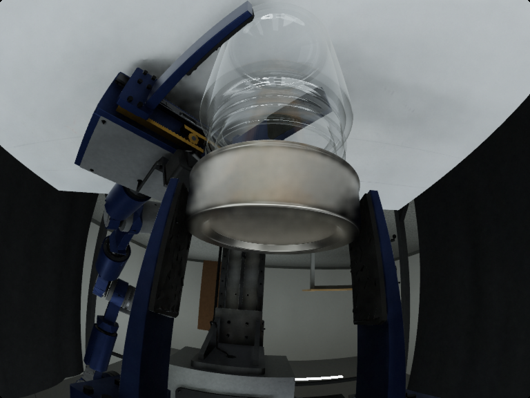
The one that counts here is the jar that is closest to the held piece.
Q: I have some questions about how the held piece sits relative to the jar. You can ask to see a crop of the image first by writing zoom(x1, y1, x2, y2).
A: zoom(150, 70, 390, 310)
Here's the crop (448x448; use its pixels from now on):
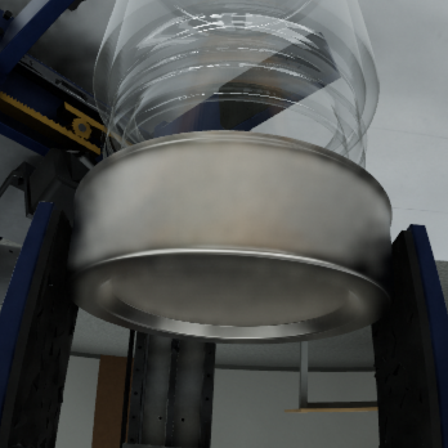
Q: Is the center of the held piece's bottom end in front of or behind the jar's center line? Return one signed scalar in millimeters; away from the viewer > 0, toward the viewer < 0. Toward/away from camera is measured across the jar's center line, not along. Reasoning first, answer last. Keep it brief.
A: Leading end at (232,229), jar at (232,182)
Gap along the axis ≈ 9.1 mm
Pushed straight on, it lands at (233,195)
Its miss has a component of 12.9 px away from the viewer
Scale that way ≈ 2.13 px/mm
Offset = 12.9 / 2.13 = 6.1 mm
Final answer: 6.1
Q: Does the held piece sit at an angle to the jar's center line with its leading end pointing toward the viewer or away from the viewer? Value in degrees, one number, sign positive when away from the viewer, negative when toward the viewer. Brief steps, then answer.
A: Leading end at (232,229)
20 mm back along its center line: (228,312)
If it were straight, that would be at (228,312)
The difference has a component of 0.4 px toward the viewer
At about 1.08 px/mm, that's 0.4 / 1.08 = 0.4 mm
Its back end leans asin(0.4 / 20) = 1° that way, so its leading end points away from the viewer
Final answer: 1
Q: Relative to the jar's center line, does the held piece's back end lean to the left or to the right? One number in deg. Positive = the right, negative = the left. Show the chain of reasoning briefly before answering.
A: Leading end at (232,229)
20 mm back along its center line: (228,312)
If it were straight, that would be at (228,312)
The difference has a component of 0.1 px to the left
At about 4.61 px/mm, that's 0.1 / 4.61 = 0.0 mm
Its back end leans asin(0.0 / 20) = 0° that way
Final answer: 0
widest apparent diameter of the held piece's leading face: 317 px
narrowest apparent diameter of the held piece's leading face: 152 px
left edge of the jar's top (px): (104,178)
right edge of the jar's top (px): (361,189)
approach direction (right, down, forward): [0.05, -0.92, 0.39]
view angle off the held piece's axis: 64°
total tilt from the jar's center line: 1°
